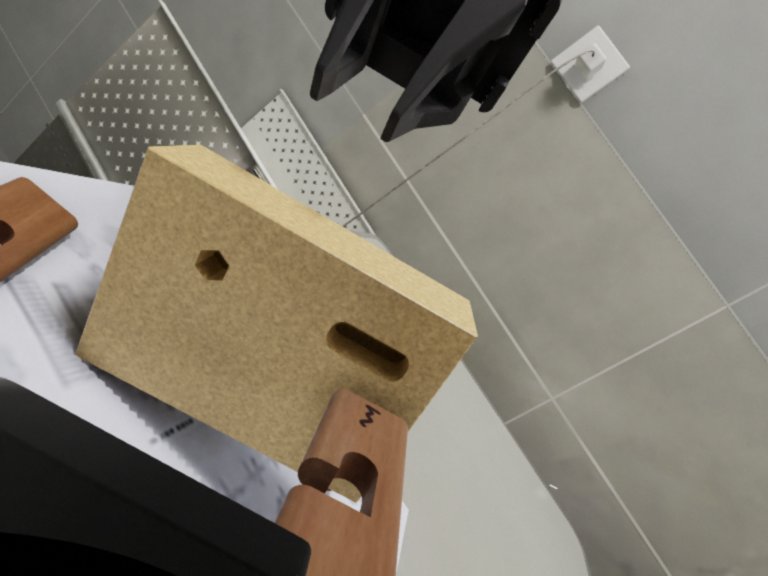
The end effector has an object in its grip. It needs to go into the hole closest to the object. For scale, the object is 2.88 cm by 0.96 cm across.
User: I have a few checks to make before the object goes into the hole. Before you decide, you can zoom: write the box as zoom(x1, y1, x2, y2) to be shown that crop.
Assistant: zoom(210, 196, 590, 576)
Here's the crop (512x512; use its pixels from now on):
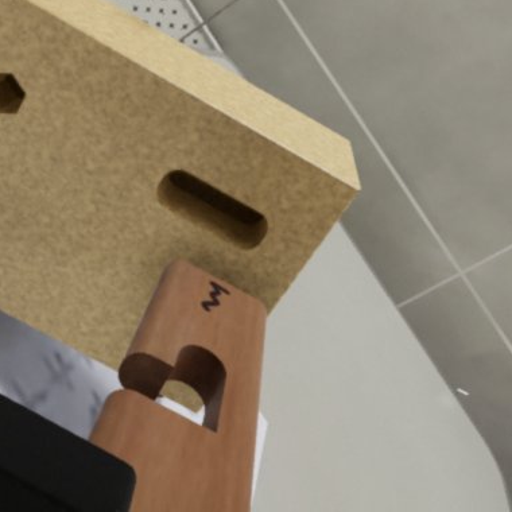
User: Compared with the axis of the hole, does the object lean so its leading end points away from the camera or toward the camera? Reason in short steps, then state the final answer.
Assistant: If it were straight, the object would be seen about 36° from end-on
It's seen about 30° from end-on
Its rear end leans 36 - 30 = 6° toward the camera, so its leading end points away from the camera
=> Away
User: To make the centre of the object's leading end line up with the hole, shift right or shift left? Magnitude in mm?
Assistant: Left, 5.9 mm
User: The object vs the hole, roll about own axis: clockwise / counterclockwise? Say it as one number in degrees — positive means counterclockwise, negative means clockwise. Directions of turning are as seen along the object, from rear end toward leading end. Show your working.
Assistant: Across its leading end, its midline runs from [164, 269] to [263, 322]
Matched to the hole, that would run from [165, 267] to [262, 324]
So it's rolled about 3° counterclockwise
=> 3
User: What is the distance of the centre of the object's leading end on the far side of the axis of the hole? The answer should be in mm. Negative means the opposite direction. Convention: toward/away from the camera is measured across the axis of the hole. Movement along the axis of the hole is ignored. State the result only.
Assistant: 16.2
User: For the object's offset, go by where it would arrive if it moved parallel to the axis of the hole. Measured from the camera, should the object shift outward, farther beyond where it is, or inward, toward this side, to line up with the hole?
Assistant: Inward
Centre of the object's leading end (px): [214, 295]
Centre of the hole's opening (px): [212, 210]
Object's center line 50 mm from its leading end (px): [177, 440]
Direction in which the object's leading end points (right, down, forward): [0.10, -0.23, 0.97]
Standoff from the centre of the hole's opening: 13.7 mm
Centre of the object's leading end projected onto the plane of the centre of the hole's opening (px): [220, 266]
